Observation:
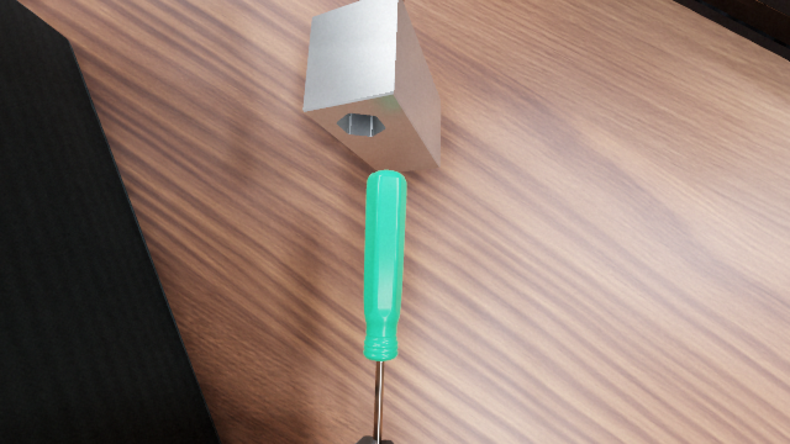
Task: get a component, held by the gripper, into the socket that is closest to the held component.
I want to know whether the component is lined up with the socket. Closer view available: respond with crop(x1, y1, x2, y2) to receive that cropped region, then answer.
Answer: crop(250, 80, 490, 320)
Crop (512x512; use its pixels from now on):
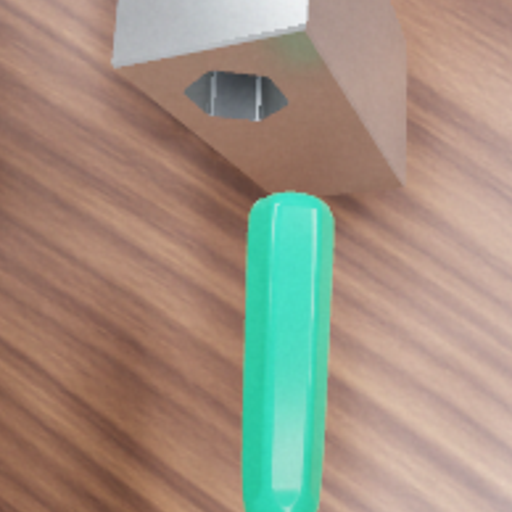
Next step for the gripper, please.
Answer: Tilt the component's tail end 2.6° toward the viewer, pivoting on its leading end. Move the component 8.3 mm to the left and 1.8 mm toward the viewer. Then push it straight in.
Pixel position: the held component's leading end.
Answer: (292, 197)
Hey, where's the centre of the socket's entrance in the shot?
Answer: (236, 97)
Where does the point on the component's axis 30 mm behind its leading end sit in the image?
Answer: (284, 419)
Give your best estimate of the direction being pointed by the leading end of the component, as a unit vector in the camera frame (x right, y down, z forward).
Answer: [0.03, -0.99, 0.13]
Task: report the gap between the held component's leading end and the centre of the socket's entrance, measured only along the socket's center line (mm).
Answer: 13.0 mm
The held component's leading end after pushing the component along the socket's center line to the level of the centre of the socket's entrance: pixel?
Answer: (296, 108)
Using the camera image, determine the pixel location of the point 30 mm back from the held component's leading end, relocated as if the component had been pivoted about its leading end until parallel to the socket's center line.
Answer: (282, 419)
